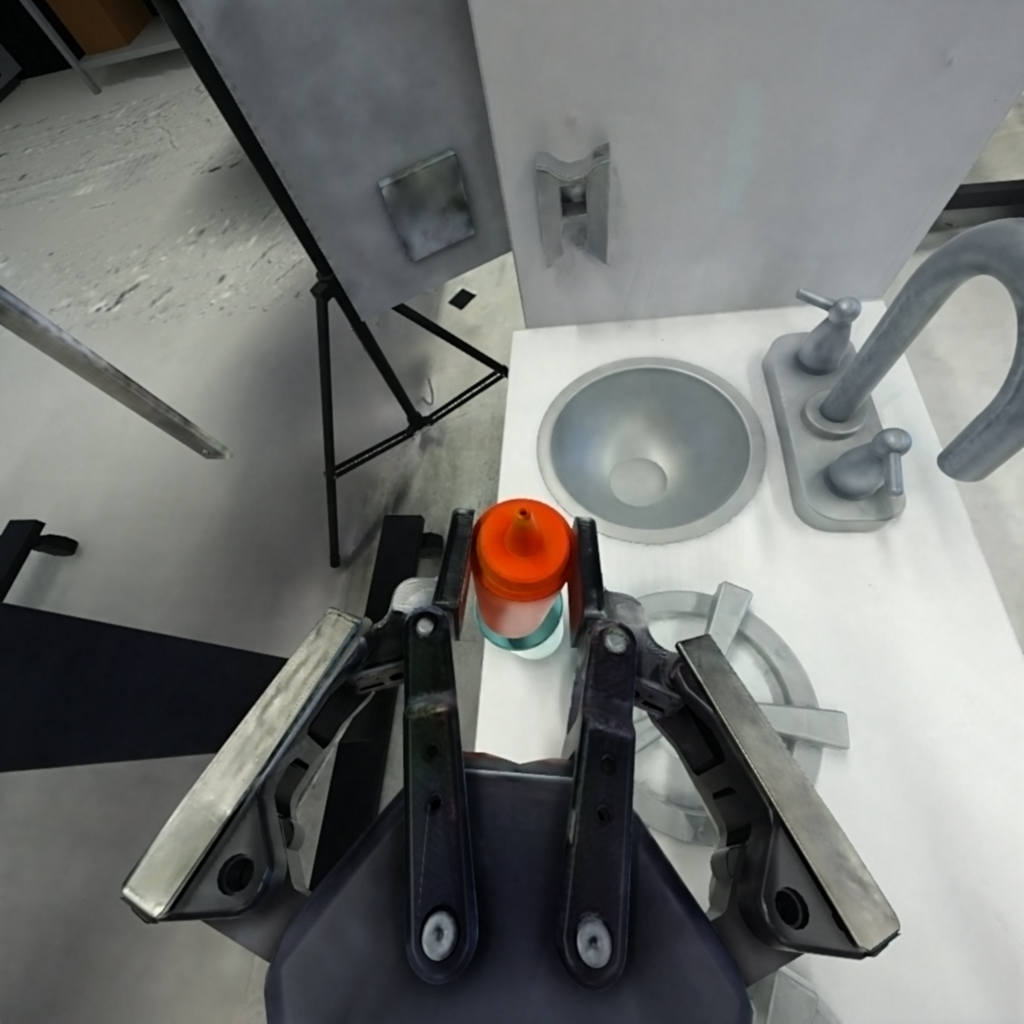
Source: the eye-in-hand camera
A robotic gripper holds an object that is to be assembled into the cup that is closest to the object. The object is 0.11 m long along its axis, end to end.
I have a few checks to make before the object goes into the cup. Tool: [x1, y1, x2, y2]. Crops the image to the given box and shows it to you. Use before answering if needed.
[350, 490, 590, 730]
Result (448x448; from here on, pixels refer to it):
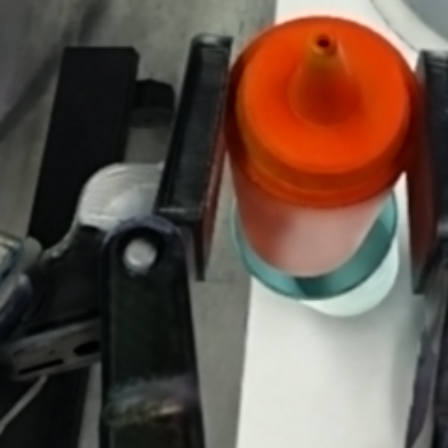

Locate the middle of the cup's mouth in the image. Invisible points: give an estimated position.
(312, 212)

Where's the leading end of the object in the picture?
(303, 210)

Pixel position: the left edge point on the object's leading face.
(239, 210)

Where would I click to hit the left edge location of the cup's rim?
(233, 215)

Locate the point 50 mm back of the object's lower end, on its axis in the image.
(313, 160)

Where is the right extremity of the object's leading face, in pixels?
(367, 211)

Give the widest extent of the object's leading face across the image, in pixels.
129 px

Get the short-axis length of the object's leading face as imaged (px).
127 px

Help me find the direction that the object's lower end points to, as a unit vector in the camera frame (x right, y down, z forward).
[-0.04, 0.40, 0.92]

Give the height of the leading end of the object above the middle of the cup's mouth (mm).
11.9 mm

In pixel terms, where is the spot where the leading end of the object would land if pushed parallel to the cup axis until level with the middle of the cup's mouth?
(310, 221)

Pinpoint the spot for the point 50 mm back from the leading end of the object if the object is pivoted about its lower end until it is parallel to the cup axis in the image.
(264, 154)

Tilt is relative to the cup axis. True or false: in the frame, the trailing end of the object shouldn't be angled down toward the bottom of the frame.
True

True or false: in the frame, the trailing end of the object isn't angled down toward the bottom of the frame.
False

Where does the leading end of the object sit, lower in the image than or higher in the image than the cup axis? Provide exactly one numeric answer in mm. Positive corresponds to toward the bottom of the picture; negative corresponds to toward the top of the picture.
2.3

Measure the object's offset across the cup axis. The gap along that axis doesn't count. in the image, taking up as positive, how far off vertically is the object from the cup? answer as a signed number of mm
-2.3 mm

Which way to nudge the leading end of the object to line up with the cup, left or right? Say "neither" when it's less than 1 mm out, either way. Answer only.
neither

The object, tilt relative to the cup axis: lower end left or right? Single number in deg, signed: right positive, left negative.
-12

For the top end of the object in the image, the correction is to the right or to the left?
left

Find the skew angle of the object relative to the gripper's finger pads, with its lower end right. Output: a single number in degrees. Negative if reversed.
1
